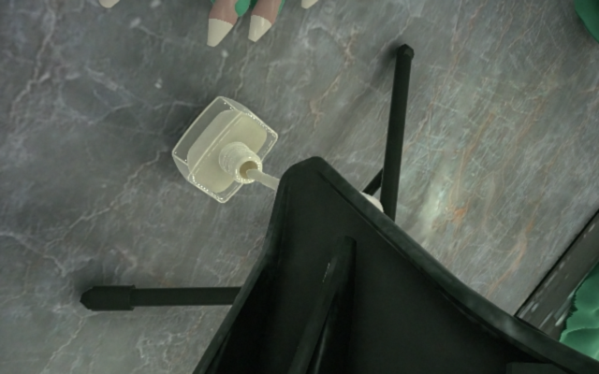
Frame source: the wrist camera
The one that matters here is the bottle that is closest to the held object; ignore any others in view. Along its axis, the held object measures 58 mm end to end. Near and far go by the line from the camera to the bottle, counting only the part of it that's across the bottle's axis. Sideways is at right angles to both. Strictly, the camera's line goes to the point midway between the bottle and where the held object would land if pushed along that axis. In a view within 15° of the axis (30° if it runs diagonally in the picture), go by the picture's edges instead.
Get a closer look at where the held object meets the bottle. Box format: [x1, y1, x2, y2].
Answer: [200, 130, 300, 230]
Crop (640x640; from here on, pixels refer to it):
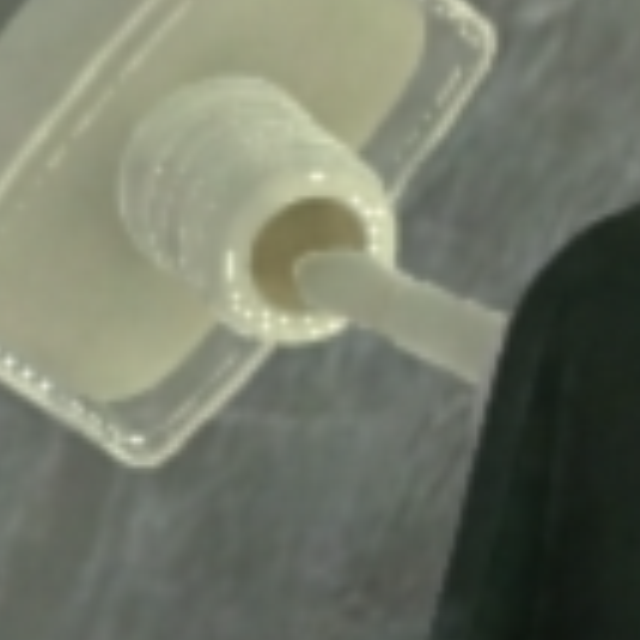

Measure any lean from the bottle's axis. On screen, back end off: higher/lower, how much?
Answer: Higher, 8.3°

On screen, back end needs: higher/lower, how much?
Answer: Lower, 8.3°

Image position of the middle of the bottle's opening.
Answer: [309, 256]

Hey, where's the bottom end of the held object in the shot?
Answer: [311, 267]

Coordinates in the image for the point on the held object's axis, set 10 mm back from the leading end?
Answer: [410, 312]

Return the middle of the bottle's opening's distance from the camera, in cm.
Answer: 17.1 cm

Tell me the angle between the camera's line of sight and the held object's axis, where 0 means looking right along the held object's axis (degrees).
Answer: 34.8

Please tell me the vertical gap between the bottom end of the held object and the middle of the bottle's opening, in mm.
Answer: 1

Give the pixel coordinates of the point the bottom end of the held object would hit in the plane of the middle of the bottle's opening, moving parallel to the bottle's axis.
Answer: [302, 260]
